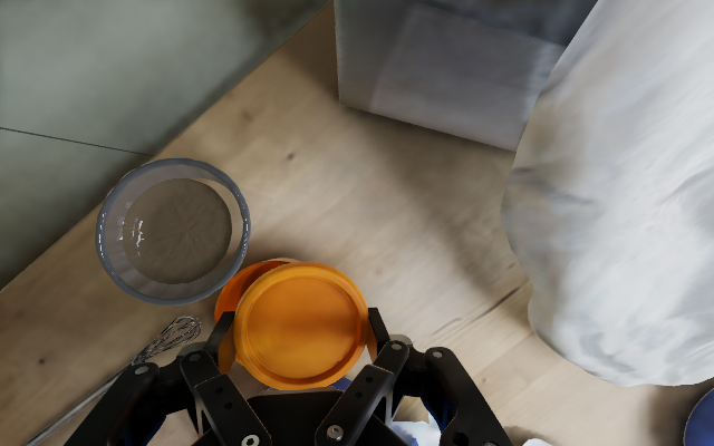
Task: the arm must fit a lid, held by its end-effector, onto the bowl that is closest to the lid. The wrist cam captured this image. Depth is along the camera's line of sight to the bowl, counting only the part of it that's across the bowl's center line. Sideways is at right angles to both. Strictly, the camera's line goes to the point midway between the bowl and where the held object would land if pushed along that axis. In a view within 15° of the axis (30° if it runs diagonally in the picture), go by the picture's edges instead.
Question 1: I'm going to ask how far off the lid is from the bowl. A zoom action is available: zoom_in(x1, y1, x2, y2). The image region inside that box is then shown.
zoom_in(160, 156, 450, 446)
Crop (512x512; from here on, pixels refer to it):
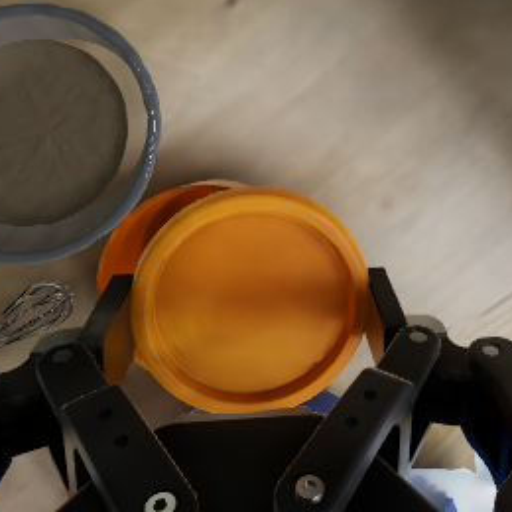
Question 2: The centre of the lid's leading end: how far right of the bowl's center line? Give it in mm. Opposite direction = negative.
17.0
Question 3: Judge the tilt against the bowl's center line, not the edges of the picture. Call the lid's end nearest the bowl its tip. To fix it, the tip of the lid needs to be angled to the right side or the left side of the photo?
It needs to be angled to the right side.
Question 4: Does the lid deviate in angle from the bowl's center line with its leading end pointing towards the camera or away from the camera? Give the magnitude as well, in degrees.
Away, 3°
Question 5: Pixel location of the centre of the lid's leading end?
(254, 299)
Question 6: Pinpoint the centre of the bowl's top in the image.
(205, 287)
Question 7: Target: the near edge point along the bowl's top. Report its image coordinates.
(245, 190)
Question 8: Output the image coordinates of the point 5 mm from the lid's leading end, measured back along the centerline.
(253, 306)
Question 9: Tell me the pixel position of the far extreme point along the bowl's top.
(167, 381)
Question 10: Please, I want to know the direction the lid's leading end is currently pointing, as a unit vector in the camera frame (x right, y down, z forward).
[-0.14, -0.11, 0.98]
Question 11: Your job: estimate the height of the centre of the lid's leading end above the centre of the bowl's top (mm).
9.9 mm
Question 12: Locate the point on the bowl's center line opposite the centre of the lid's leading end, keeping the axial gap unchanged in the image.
(199, 300)
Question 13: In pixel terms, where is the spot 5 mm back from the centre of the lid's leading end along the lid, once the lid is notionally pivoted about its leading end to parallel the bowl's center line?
(252, 306)
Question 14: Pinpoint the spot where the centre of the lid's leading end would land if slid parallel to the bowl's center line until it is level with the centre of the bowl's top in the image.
(257, 287)
